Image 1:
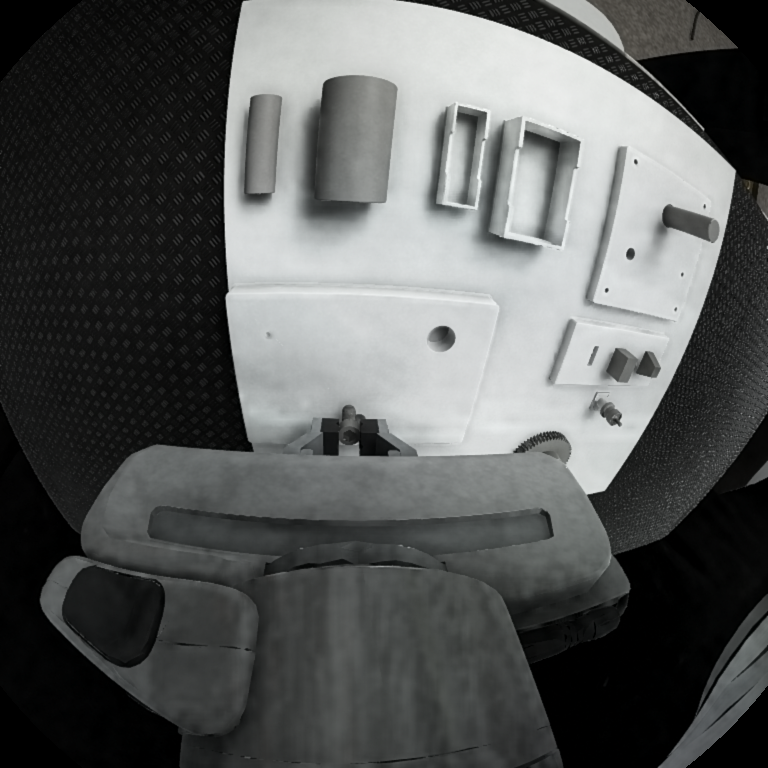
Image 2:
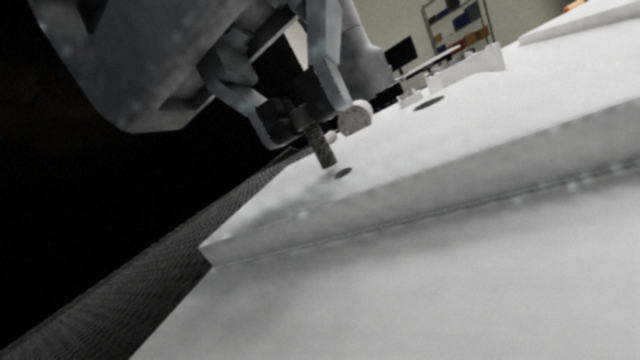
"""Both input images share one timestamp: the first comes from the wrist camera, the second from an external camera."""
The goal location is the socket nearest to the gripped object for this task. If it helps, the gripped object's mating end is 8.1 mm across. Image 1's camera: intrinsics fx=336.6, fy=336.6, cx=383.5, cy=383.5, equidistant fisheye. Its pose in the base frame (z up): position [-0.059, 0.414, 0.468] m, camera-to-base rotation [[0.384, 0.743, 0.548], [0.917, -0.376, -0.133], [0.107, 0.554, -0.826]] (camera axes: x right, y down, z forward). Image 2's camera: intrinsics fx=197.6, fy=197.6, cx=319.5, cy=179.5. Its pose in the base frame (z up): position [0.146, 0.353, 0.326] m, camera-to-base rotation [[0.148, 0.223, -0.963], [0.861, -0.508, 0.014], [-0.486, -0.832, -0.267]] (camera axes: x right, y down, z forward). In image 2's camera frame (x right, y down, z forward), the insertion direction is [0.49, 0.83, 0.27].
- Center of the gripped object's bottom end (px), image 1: (348, 410)
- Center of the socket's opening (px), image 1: (358, 419)
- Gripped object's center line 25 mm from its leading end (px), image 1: (349, 432)
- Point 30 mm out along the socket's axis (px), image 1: (361, 453)
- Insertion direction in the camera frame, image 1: [-0.11, -0.55, 0.83]
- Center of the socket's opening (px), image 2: (341, 173)
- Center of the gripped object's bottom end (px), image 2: (330, 165)
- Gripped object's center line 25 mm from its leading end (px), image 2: (305, 115)
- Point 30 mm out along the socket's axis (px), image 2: (304, 104)
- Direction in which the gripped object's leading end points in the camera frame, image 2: [0.46, 0.88, 0.12]
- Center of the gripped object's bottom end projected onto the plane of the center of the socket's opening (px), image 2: (332, 170)
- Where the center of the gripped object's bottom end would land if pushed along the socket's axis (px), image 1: (348, 408)

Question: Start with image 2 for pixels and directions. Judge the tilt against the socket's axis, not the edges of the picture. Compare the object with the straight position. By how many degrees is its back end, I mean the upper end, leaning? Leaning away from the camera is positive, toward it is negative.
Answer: +9°

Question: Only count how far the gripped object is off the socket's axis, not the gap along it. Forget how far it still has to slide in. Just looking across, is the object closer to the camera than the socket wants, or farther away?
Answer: farther away

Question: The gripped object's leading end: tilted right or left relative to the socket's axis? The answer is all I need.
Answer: Left

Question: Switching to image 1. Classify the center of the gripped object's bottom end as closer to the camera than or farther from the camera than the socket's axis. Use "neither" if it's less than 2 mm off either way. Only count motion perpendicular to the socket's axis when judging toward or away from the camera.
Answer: Closer

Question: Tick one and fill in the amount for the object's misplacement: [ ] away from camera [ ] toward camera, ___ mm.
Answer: Toward camera, 10 mm
